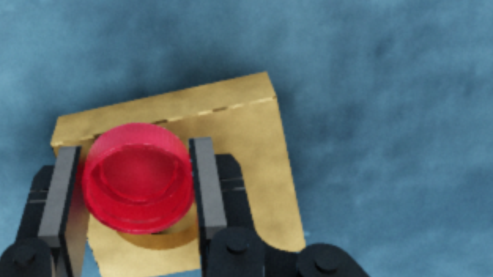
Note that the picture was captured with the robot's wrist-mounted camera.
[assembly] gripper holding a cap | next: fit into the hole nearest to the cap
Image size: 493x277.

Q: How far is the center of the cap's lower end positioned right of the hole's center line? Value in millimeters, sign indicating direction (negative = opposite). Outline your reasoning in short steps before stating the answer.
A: Leading end at [138, 164], hole at [159, 209]
Gap along the axis ≈ 7.4 mm
Pushed straight in, it lands at [139, 150]
Its miss has a component of 20.7 px left
Scale that way ≈ 3.06 px/mm
Offset = 20.7 / 3.06 = 6.8 mm
So: -6.8
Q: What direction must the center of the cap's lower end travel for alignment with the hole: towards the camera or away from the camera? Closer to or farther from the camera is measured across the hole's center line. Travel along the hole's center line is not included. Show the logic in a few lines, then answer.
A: Leading end at [138, 164], hole at [159, 209]
Gap along the axis ≈ 7.4 mm
Pushed straight in, it lands at [139, 150]
Its miss has a component of 58.2 px towards the camera
Scale that way ≈ 2.49 px/mm
Offset = 58.2 / 2.49 = 23.4 mm
So: away
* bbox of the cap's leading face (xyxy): [86, 120, 190, 205]
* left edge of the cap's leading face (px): [86, 164]
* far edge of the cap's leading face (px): [138, 205]
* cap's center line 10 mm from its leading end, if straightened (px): [137, 185]
